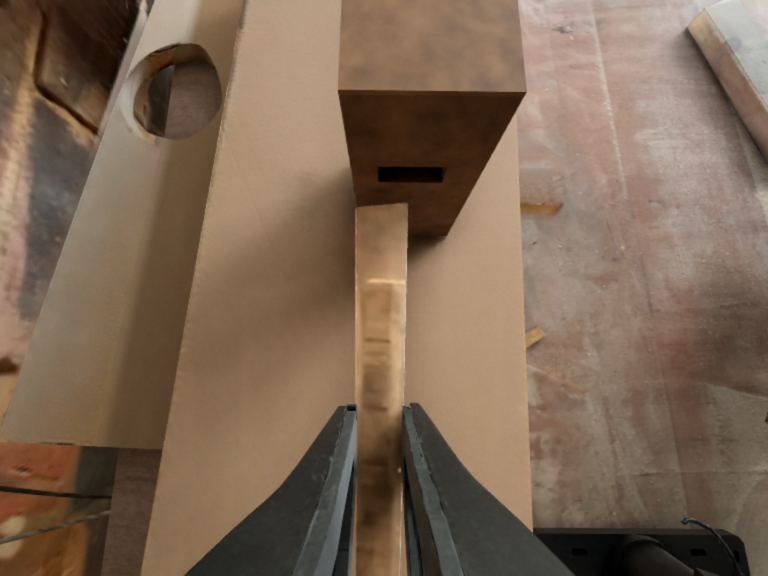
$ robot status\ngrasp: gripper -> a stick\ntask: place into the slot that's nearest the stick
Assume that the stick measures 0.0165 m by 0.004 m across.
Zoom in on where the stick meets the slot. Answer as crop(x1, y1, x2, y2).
crop(210, 110, 500, 400)
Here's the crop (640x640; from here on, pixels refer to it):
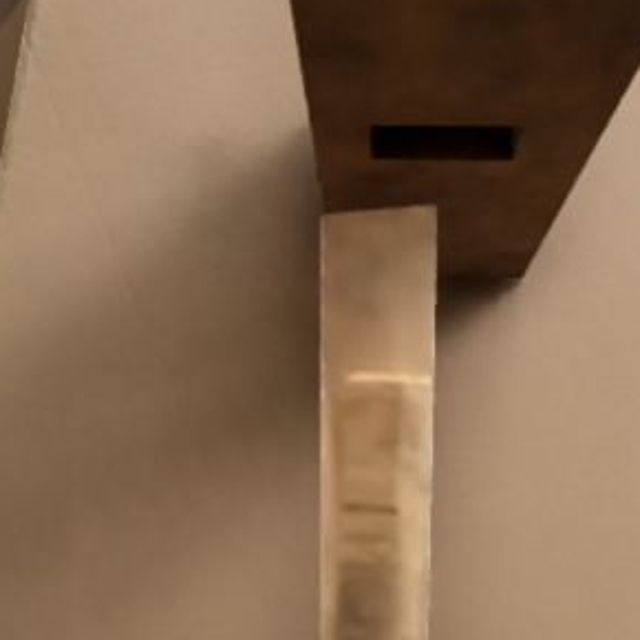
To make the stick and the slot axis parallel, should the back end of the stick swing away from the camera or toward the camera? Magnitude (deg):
toward, 6°
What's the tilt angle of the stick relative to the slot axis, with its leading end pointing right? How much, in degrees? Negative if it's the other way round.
0
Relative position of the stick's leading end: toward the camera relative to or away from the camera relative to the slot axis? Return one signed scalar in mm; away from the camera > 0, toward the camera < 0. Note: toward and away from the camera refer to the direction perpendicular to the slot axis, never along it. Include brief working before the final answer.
Leading end at [381, 208], slot at [444, 143]
Gap along the axis ≈ 9.4 mm
Pushed straight in, it lands at [381, 149]
Its miss has a component of 4.4 px away from the camera
Scale that way ≈ 3.77 px/mm
Offset = 4.4 / 3.77 = 1.2 mm
Answer: 1.2
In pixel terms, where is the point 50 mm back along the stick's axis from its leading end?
[382, 562]
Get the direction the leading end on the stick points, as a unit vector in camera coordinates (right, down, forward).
[-0.01, -1.00, 0.10]
